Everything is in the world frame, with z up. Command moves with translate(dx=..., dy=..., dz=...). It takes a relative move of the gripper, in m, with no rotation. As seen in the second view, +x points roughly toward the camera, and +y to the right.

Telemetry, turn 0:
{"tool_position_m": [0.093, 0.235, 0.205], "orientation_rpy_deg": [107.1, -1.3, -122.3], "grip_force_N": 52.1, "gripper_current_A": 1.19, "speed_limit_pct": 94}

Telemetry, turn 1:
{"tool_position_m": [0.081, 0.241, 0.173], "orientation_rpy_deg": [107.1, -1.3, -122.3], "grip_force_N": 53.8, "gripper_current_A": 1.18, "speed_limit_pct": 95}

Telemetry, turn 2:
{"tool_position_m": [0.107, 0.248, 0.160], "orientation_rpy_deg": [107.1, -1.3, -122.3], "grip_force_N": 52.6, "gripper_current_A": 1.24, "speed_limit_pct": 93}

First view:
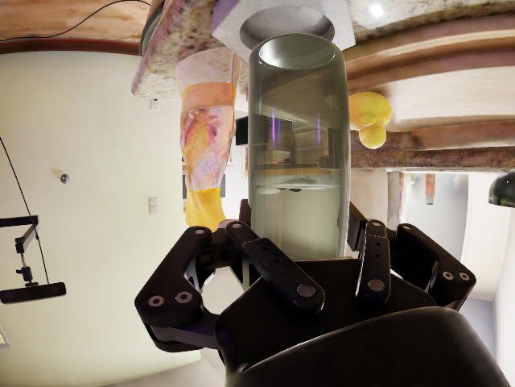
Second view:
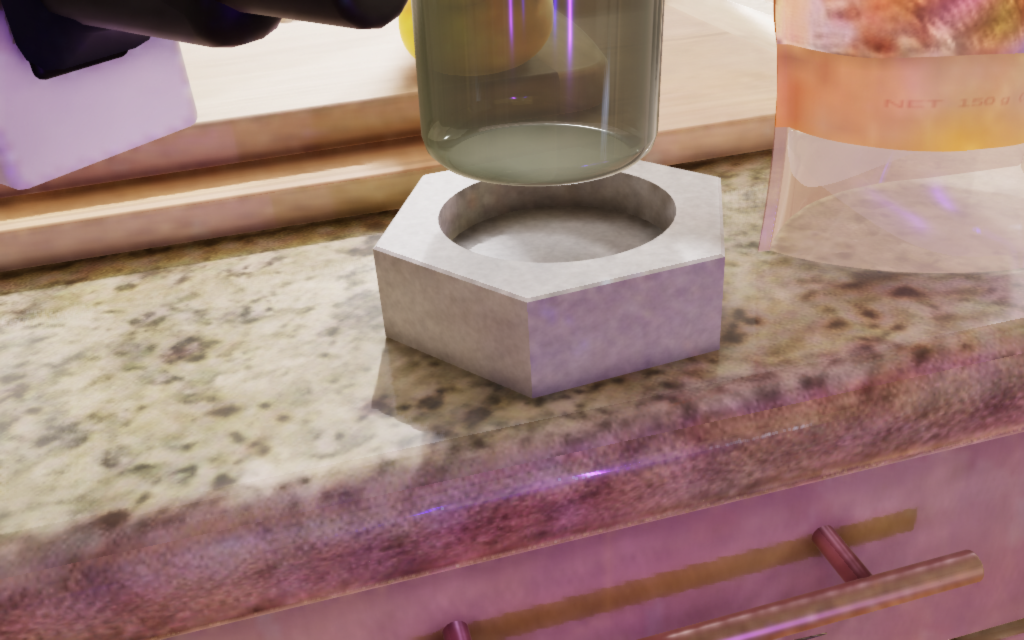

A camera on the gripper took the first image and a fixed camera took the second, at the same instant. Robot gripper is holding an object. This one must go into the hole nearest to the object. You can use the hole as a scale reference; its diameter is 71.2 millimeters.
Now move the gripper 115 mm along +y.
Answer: translate(dx=0.000, dy=0.115, dz=0.000)
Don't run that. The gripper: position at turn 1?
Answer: [0.081, 0.241, 0.173]
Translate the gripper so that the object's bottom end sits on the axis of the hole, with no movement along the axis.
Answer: translate(dx=0.003, dy=0.004, dz=0.000)
